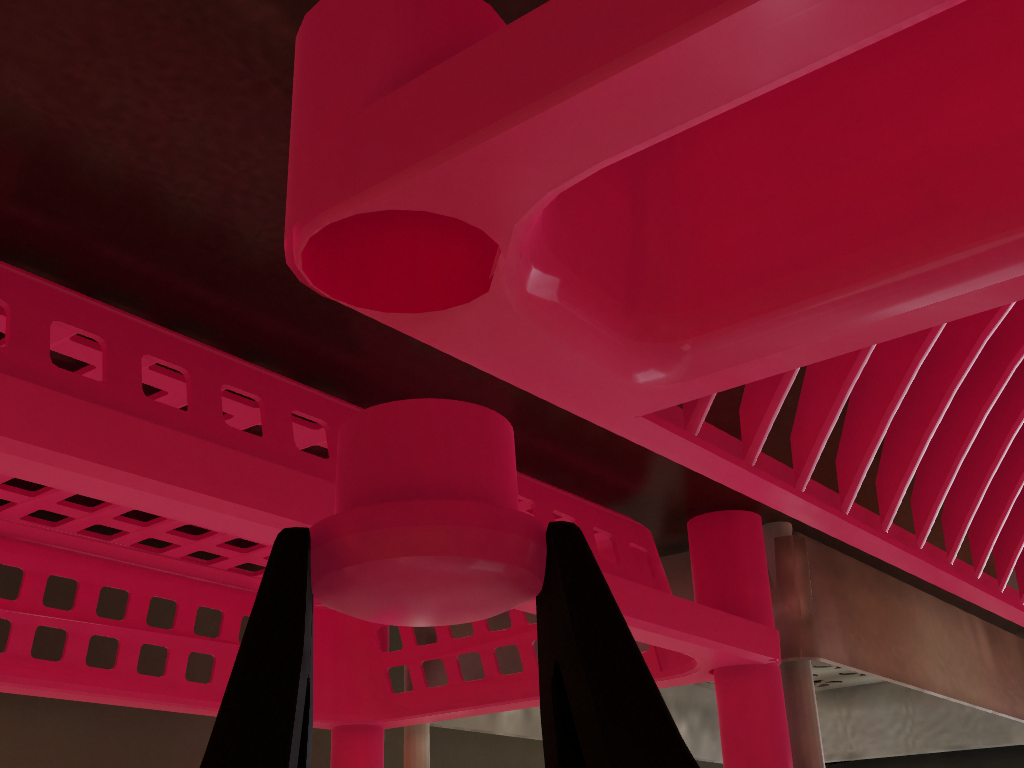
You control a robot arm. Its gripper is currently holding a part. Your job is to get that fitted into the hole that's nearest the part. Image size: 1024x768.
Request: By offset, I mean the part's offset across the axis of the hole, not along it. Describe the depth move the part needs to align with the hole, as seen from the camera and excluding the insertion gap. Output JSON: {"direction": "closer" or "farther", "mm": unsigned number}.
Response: {"direction": "closer", "mm": 17}

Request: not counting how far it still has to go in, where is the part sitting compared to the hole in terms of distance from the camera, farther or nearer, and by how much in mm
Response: farther, 17 mm

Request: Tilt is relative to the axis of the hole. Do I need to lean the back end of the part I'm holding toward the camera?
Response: No.

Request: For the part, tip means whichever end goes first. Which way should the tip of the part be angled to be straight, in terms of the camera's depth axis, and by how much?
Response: Toward the camera, 2.4°

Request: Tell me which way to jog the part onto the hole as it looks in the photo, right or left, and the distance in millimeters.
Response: Left, 3 millimeters

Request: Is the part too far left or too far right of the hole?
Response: right
